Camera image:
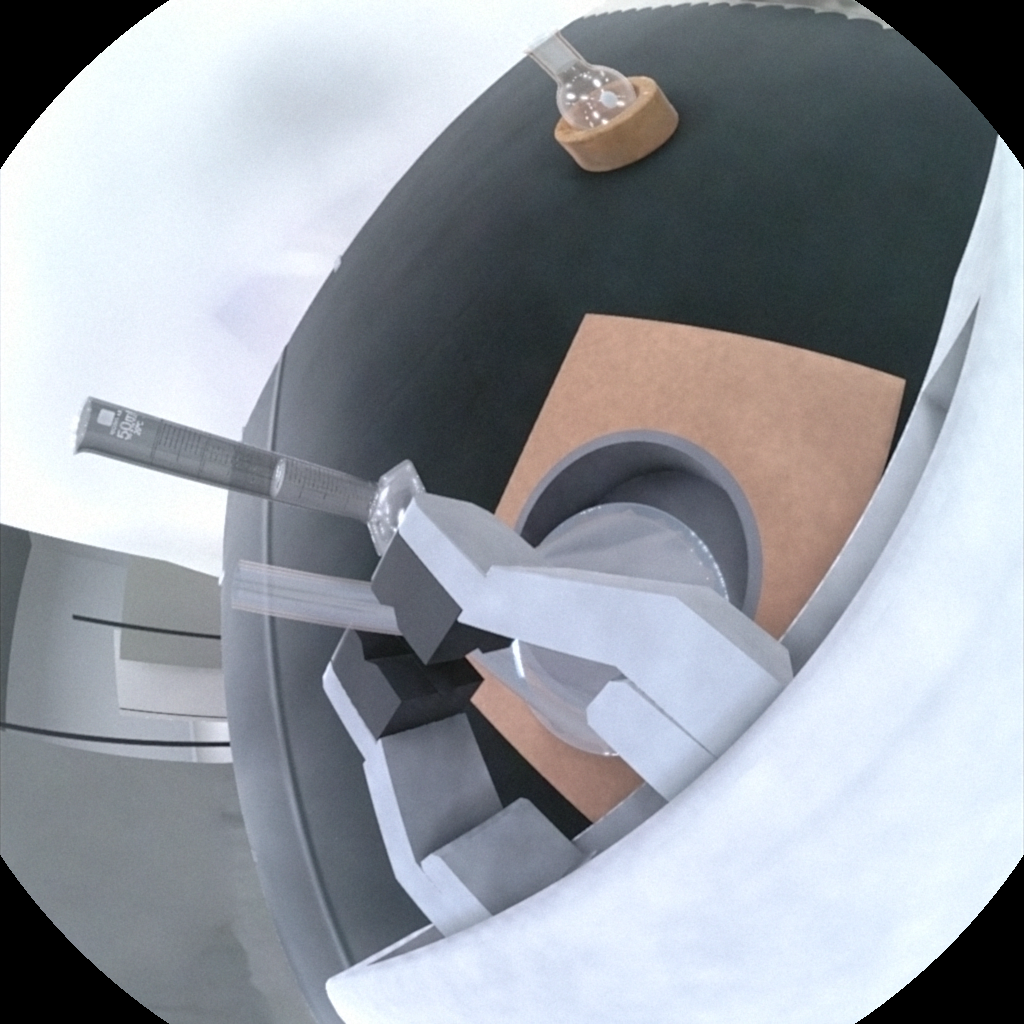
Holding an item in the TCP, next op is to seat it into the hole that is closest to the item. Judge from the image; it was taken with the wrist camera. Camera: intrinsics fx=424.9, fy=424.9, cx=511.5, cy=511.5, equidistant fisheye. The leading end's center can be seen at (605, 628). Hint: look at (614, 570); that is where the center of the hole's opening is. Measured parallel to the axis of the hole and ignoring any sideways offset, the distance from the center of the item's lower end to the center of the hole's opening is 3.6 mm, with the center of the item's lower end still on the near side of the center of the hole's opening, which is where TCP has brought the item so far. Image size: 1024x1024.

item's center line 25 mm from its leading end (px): (542, 625)
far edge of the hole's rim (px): (513, 565)
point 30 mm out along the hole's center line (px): (544, 555)
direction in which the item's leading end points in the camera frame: [0.68, 0.24, 0.69]
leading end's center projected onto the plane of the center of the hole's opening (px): (611, 628)
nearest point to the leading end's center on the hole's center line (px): (607, 568)
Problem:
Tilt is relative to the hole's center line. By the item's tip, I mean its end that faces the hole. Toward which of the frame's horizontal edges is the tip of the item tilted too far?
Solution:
Toward the bottom edge
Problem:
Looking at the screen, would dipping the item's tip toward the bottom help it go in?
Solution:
No
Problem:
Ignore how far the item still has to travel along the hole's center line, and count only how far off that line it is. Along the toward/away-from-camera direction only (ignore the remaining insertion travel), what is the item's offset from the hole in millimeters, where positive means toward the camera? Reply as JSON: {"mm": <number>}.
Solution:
{"mm": 1.0}
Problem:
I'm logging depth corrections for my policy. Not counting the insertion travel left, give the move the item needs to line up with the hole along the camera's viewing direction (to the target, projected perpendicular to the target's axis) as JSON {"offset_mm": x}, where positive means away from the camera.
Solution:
{"offset_mm": 1.0}
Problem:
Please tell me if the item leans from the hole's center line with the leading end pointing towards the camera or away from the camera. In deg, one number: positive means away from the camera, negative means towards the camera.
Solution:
-2
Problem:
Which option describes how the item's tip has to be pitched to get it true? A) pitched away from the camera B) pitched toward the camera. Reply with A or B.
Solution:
A
